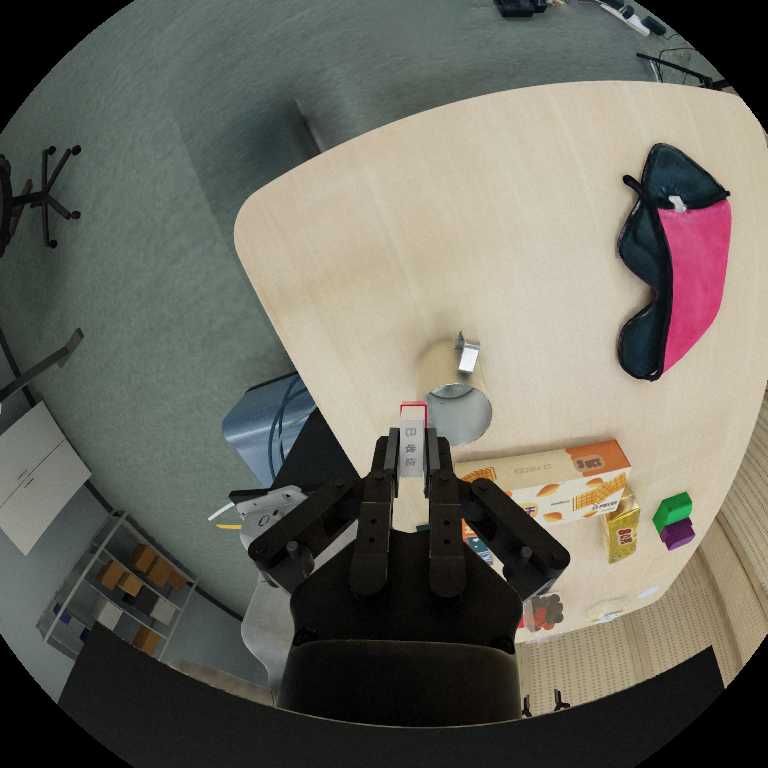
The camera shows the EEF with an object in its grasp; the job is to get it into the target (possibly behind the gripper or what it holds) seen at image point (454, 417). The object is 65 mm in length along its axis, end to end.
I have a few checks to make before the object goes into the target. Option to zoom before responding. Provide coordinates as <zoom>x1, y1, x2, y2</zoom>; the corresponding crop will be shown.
<zoom>220, 250, 520, 550</zoom>
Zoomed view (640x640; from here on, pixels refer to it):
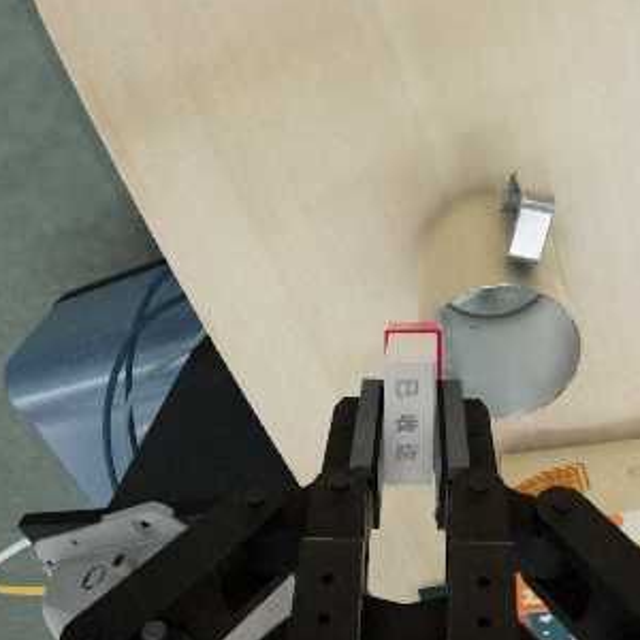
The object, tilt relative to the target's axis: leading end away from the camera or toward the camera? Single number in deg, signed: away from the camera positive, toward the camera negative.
26.4
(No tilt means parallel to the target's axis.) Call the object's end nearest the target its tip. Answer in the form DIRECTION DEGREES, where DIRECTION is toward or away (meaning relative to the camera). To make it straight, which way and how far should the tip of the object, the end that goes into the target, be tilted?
toward 26.4
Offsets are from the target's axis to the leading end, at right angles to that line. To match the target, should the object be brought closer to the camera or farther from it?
Farther
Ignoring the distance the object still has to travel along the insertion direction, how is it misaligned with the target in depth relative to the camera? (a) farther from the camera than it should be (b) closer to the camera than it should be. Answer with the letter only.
b
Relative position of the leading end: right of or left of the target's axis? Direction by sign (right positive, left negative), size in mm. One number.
-30.7
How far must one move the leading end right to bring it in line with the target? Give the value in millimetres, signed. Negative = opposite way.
30.7
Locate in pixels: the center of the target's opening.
(499, 357)
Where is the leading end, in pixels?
(414, 376)
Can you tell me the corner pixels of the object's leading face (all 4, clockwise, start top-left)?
(388, 322), (440, 321), (439, 429), (389, 429)
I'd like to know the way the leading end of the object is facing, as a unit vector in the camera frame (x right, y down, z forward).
[0.12, -0.06, 0.99]
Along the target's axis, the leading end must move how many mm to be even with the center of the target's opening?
21.2 mm
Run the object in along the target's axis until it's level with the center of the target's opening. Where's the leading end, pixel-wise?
(417, 342)
